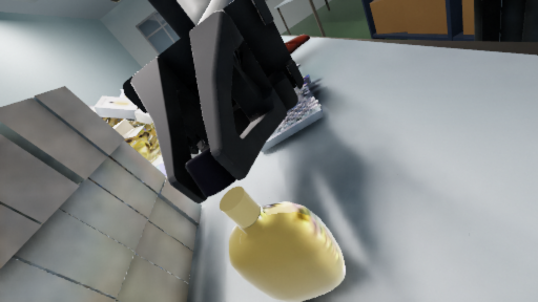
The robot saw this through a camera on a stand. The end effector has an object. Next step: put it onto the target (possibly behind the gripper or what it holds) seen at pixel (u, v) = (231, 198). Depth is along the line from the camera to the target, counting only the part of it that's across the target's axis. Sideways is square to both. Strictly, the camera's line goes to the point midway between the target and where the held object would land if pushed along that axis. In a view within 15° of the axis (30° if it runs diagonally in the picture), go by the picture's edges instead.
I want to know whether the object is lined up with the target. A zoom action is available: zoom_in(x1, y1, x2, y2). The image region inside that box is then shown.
zoom_in(180, 130, 290, 240)
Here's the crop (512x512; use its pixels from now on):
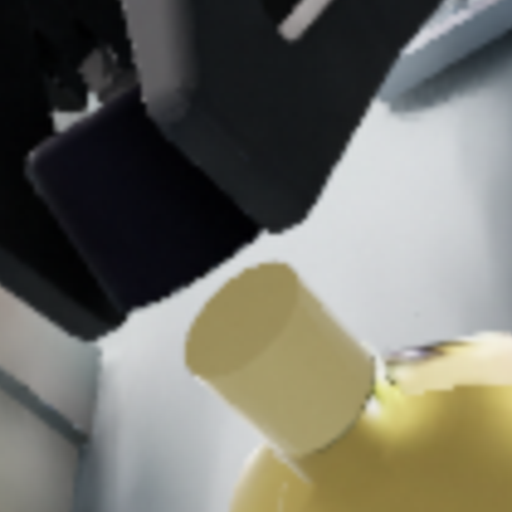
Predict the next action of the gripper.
Swing the object's rear end 11 degrees left and 21 degrees to the near side, pivoting on its leading end. Shift the object 1.2 mm left and 1.2 mm to the far side. Then push it straight on.
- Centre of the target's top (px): [241, 317]
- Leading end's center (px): [207, 260]
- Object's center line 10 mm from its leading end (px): [136, 151]
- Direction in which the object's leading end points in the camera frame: [0.52, 0.85, 0.11]
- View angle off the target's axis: 57 degrees
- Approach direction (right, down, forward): [0.50, 0.71, 0.50]
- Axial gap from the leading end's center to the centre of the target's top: 6.7 mm
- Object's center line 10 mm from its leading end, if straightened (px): [123, 173]
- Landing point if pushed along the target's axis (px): [257, 311]
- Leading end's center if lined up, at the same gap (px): [190, 266]
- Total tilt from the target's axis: 24 degrees
